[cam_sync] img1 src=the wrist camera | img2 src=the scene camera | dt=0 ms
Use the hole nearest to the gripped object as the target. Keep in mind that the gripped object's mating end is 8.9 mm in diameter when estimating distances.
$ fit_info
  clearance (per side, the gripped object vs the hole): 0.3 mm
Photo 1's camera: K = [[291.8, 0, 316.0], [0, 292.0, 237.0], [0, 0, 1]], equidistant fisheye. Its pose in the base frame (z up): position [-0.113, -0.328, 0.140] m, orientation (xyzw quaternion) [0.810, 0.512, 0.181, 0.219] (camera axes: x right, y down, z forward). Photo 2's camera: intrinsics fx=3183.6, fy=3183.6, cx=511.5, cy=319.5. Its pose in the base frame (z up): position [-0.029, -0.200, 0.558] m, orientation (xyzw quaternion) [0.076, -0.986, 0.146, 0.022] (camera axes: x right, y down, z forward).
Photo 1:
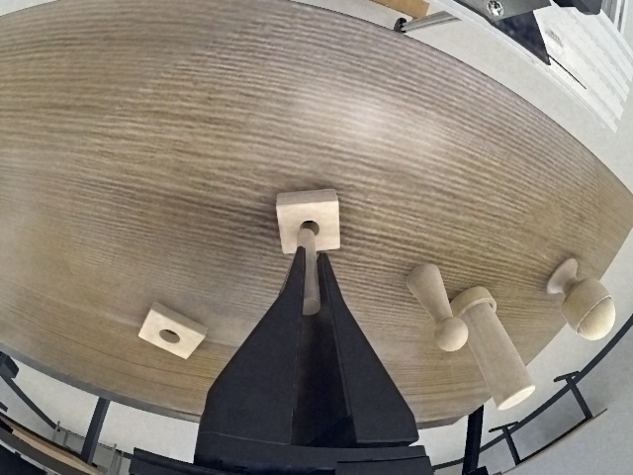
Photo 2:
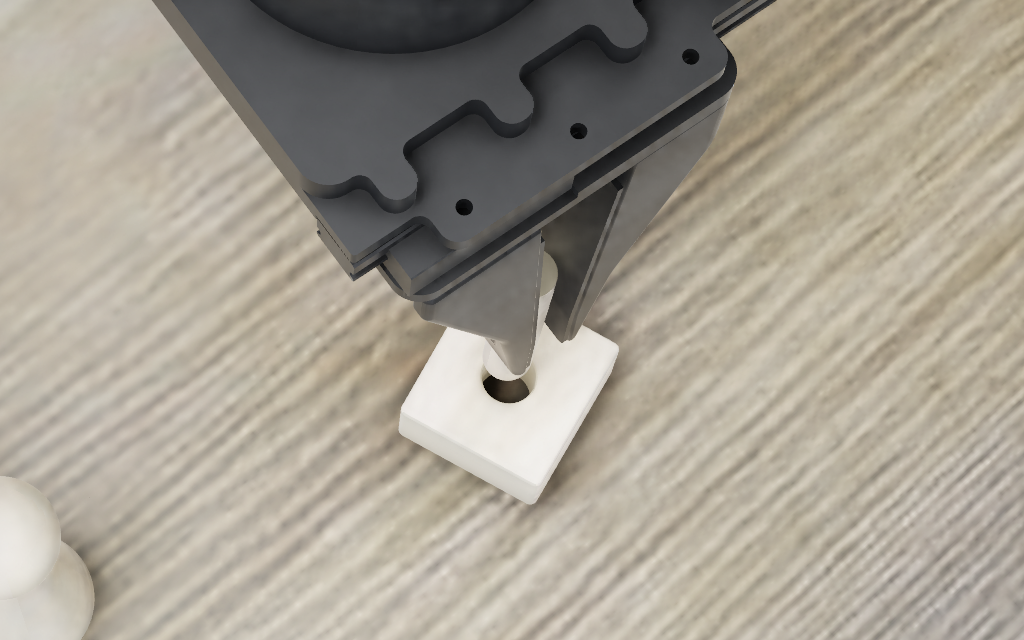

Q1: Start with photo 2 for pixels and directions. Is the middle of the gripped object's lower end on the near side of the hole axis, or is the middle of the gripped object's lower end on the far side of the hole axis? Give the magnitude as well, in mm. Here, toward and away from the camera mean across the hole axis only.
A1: far side, 2.5 mm
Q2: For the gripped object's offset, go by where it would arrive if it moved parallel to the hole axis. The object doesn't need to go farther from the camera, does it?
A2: No, it doesn't.
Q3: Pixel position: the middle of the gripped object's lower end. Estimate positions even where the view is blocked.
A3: [507, 357]
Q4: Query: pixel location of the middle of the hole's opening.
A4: [509, 375]
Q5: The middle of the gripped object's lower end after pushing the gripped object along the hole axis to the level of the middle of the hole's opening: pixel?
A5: [506, 361]
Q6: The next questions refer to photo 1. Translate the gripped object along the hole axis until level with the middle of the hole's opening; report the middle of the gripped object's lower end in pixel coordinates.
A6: [305, 232]
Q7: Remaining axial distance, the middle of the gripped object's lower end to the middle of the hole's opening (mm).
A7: 2.5 mm
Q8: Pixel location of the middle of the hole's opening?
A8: [309, 229]
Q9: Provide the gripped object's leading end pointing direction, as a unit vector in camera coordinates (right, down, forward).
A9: [-0.05, -0.54, 0.84]
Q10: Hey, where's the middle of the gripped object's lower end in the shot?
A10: [305, 235]
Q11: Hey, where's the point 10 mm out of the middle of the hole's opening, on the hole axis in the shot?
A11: [310, 240]
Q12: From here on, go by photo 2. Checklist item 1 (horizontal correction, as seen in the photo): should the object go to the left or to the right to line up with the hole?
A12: Right
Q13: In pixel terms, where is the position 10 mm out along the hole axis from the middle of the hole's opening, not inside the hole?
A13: [512, 360]
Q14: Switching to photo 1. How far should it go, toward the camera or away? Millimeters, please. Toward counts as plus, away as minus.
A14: +1.8 mm
